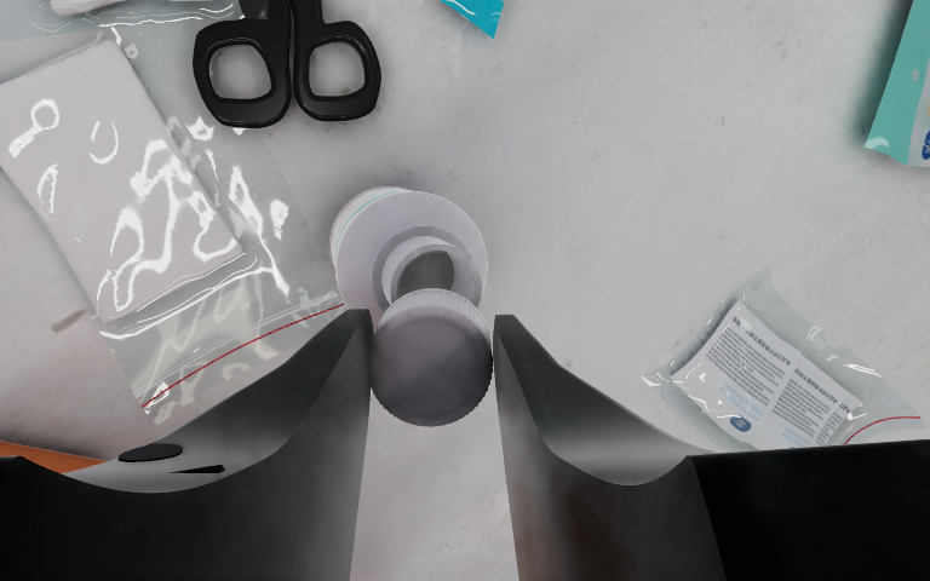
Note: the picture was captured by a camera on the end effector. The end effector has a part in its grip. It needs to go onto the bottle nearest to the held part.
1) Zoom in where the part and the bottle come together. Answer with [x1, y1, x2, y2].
[230, 160, 590, 520]
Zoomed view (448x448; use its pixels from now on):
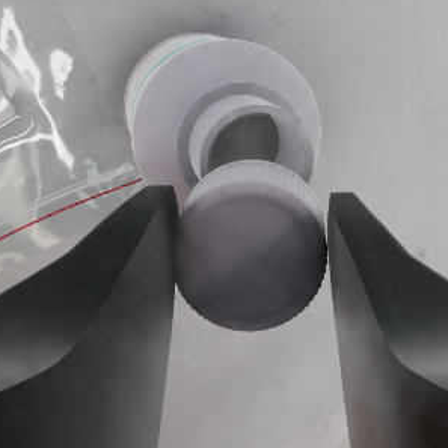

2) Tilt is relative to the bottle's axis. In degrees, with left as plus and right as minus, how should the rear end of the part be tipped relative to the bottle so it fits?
-12°

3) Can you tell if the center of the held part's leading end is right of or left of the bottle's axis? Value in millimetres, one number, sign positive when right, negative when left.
-2

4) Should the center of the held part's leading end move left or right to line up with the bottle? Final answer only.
right

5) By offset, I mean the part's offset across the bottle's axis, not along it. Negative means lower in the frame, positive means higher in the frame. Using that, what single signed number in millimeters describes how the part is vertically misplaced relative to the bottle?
-13 mm
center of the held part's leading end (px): (252, 230)
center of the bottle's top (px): (257, 162)
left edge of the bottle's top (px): (198, 164)
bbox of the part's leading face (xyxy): [180, 159, 324, 299]
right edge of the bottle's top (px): (314, 159)
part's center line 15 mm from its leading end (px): (249, 250)
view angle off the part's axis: 14 degrees
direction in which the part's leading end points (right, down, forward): [-0.01, -0.17, 0.99]

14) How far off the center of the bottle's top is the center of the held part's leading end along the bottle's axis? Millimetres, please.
Can't tell exactly from nearly end-on: probably 0 to 12 mm. A side view would help.
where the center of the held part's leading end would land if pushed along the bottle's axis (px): (249, 226)
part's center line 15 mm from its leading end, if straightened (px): (267, 251)
